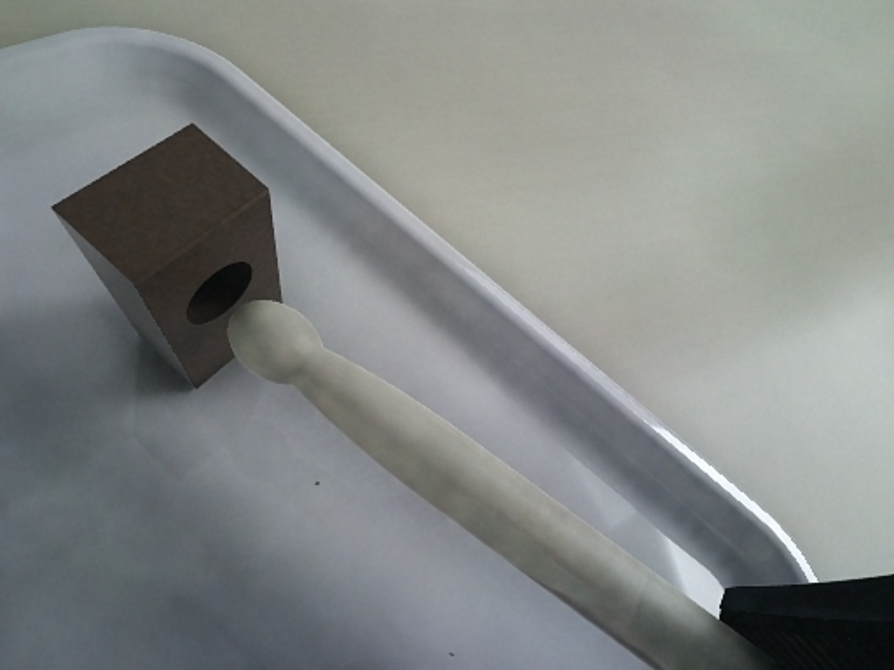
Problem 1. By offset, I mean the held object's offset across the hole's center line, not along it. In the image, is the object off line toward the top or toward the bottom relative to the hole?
Toward the bottom
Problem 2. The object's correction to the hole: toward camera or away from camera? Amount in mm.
Toward camera, 2 mm.
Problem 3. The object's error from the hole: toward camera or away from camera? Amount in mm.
Away from camera, 2 mm.
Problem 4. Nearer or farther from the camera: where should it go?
nearer
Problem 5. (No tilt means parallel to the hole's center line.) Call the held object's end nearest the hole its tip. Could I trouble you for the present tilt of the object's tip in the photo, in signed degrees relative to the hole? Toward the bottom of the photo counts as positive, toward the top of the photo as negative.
+6°
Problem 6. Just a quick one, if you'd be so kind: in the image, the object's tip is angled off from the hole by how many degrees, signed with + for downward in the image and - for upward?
+6°
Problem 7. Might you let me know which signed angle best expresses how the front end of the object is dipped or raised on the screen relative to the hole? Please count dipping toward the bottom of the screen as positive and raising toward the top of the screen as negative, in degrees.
+6°
